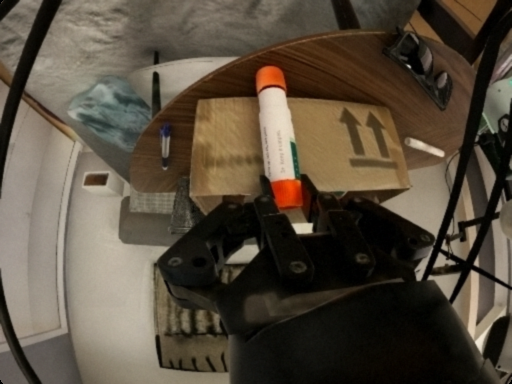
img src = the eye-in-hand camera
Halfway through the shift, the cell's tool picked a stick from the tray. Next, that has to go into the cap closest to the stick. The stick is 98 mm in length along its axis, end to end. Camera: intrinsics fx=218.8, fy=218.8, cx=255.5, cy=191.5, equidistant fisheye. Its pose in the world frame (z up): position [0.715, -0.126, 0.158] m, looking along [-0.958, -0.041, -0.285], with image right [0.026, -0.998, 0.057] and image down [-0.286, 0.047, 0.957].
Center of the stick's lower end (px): (272, 95)
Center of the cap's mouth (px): (272, 94)
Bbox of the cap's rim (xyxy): [258, 85, 285, 102]
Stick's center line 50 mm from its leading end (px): (279, 147)
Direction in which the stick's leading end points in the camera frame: [-0.09, -0.98, 0.18]
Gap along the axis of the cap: 1.9 mm
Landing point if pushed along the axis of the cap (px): (271, 94)
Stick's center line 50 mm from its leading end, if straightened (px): (278, 144)
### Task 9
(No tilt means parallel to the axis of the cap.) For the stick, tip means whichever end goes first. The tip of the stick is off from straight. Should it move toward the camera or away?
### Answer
away
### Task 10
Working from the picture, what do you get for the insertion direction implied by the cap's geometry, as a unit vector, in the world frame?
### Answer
[0.00, 0.00, -1.00]
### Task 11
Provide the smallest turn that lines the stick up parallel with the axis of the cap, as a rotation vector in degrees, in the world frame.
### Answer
[-2, 6, 0]
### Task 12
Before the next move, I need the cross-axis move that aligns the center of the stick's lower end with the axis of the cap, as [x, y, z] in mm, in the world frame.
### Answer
[-0.1, -0.2, 0.0]
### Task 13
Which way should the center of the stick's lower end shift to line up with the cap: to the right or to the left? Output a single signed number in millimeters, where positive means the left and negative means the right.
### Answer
-0.2
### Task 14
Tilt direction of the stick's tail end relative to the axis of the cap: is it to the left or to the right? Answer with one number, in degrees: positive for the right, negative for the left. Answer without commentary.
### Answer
1
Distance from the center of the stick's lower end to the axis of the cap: 0.2 mm
